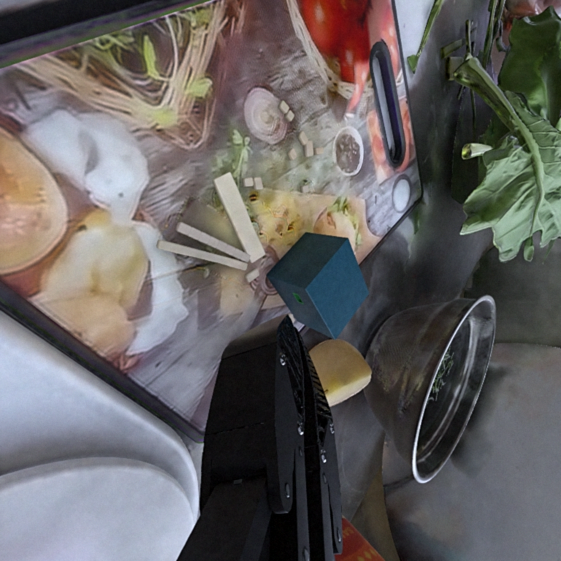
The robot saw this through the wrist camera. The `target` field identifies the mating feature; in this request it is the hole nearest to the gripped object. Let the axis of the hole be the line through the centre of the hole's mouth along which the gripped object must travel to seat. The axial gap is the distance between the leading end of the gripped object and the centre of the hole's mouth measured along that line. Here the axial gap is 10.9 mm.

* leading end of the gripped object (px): [291, 316]
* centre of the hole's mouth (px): [298, 298]
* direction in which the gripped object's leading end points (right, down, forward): [0.61, -0.65, 0.45]
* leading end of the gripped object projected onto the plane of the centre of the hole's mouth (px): [302, 303]
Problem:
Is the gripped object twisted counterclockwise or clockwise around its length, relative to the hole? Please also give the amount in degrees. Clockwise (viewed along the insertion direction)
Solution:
Unclear from this view: probably between 19° clockwise and 22° counterclockwise. A closer look or another angle would help.
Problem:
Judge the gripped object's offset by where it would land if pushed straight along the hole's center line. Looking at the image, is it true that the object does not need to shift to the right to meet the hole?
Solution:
Yes
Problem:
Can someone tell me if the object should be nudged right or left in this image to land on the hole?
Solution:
It should be nudged left.
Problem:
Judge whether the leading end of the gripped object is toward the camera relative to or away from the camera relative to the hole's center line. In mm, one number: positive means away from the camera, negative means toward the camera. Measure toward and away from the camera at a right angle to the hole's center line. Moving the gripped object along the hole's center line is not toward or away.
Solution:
+2.0
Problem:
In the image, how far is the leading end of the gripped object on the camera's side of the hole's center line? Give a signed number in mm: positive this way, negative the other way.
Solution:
-2.0
